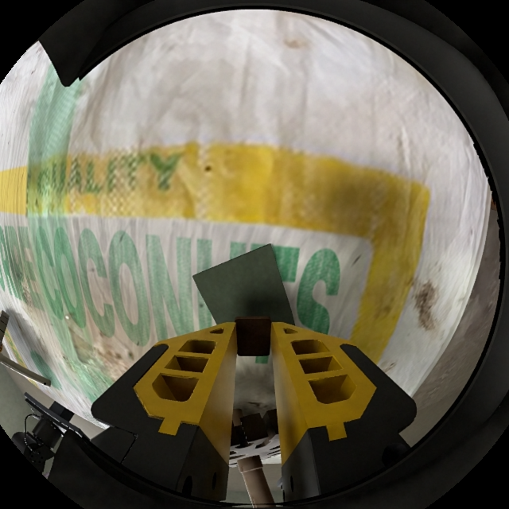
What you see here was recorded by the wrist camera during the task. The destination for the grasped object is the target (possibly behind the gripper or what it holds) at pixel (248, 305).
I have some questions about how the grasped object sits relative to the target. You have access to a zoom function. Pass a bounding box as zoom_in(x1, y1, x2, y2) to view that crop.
zoom_in(160, 230, 360, 430)
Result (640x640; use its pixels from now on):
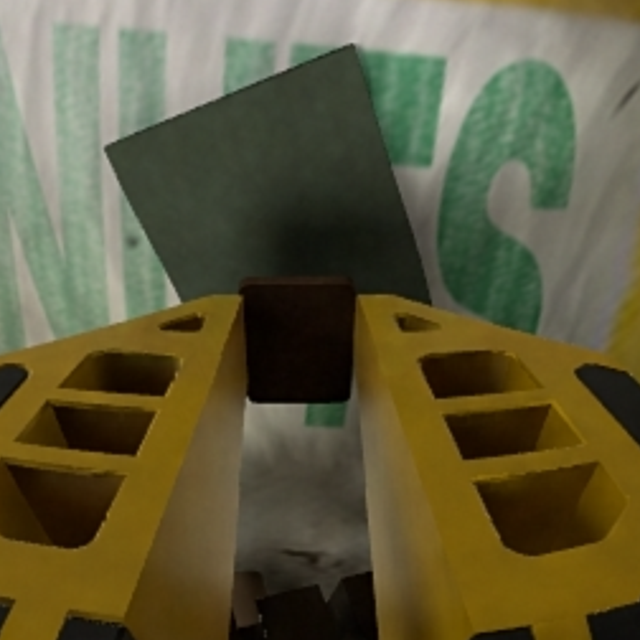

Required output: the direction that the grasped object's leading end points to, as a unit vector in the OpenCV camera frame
[0.00, -0.33, 0.94]

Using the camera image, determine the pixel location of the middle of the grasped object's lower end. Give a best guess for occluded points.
[298, 340]

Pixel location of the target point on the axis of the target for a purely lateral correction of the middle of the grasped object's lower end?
[277, 329]

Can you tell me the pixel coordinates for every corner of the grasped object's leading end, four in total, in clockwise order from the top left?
[238, 275], [354, 274], [350, 394], [248, 395]

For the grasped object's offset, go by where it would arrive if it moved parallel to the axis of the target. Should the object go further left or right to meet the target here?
left

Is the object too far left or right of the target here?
right

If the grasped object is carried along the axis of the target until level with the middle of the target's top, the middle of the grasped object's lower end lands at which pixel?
[298, 252]

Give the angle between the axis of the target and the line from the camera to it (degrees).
30 degrees

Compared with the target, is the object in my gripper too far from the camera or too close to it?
It's too far from the camera.

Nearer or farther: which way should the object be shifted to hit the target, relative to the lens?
Nearer

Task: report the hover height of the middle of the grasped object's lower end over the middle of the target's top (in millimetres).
26.0 mm

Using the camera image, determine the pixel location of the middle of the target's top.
[282, 242]
